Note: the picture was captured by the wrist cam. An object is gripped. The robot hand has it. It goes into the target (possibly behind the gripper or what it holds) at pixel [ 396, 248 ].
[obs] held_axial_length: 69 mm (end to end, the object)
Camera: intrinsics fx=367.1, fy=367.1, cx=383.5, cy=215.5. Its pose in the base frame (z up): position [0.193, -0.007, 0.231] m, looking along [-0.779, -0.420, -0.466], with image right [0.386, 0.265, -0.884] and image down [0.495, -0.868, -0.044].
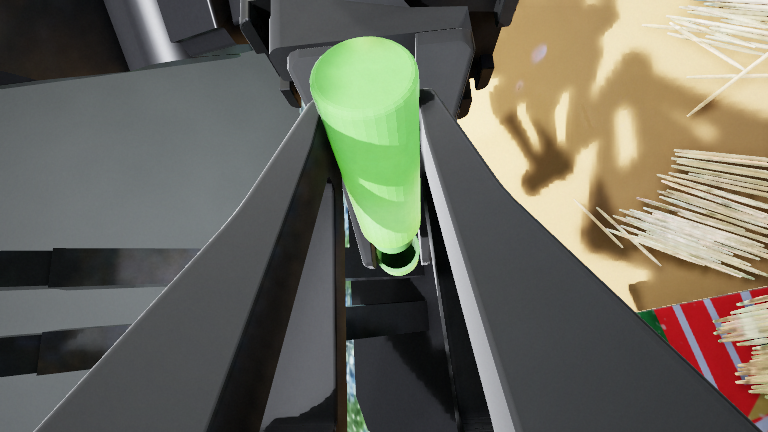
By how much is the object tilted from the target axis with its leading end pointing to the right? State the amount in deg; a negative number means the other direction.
+1
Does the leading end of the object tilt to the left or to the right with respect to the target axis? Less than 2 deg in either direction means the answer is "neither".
neither
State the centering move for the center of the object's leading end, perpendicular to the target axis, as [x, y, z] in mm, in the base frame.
[1.3, -1.3, -0.2]
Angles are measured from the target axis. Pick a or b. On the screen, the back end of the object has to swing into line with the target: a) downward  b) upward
a
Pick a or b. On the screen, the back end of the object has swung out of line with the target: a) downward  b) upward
b
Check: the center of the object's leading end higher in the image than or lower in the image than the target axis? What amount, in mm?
Higher, 2 mm
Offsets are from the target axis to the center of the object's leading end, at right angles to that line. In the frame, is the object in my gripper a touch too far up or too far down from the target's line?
up
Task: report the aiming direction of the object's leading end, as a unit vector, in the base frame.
[-0.44, -0.73, -0.52]
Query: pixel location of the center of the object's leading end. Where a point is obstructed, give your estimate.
(392, 233)
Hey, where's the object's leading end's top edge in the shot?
(392, 213)
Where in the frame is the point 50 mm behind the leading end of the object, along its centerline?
(375, 139)
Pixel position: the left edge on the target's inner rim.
(376, 248)
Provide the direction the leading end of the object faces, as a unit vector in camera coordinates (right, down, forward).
[0.09, 0.44, 0.89]
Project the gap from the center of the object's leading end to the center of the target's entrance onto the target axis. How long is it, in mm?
Unclear when looking along the axis: about 12 to 28 mm. A side view would help.
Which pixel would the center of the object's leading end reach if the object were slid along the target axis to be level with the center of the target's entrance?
(395, 244)
